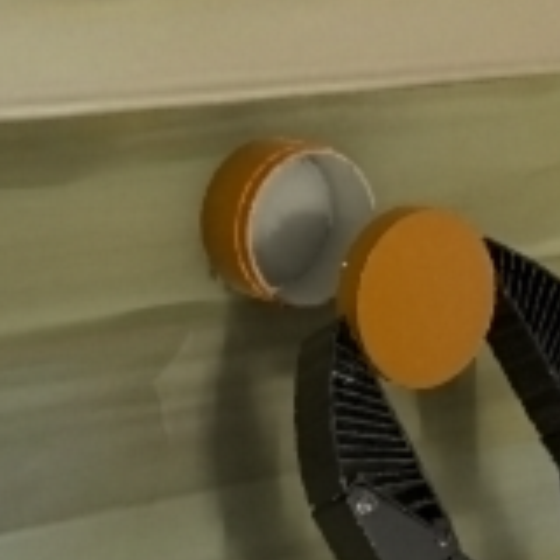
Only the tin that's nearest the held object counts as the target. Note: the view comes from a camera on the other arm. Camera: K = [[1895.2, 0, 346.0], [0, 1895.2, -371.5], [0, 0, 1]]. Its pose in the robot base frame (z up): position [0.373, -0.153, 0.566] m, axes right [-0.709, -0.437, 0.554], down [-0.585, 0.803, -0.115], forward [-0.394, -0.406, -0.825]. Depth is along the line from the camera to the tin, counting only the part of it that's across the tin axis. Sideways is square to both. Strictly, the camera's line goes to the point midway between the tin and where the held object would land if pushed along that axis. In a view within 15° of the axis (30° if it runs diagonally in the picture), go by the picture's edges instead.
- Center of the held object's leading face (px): (406, 292)
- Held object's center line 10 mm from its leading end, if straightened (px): (426, 297)
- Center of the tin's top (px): (313, 227)
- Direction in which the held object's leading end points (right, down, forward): [-0.56, 0.12, 0.82]
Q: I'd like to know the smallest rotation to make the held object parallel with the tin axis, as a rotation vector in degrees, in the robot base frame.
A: [0, 0, 0]
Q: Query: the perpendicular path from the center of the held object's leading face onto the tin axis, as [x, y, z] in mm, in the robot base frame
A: [12.3, -8.3, 0.0]
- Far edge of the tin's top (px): (374, 245)
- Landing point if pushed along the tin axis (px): (329, 268)
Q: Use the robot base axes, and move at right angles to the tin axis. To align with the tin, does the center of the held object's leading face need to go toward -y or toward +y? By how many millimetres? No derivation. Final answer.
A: -y, 8.3 mm
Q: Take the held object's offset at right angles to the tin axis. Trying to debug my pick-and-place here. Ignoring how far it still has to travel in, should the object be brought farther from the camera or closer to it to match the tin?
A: Closer
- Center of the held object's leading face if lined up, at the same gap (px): (390, 248)
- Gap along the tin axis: 43.5 mm
